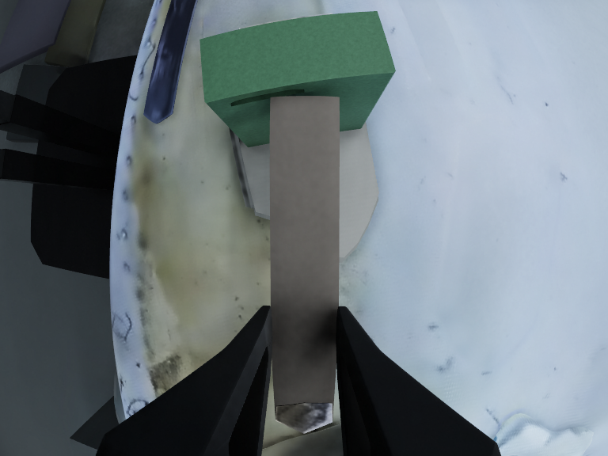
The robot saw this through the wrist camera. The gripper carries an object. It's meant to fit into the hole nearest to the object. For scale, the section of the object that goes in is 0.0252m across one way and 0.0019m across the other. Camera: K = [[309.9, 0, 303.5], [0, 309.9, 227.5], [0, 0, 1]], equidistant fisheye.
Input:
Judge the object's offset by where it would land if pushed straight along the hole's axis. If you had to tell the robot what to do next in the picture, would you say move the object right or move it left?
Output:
I'd say move it left.
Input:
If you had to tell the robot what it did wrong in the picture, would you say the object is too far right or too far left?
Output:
I'd say it's too far right.
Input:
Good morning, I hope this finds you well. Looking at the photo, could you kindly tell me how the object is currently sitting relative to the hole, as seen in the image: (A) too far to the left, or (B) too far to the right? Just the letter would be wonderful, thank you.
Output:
B
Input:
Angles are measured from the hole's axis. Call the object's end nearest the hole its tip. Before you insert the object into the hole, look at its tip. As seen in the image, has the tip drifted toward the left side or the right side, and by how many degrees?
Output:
The right side, 9.7 degrees
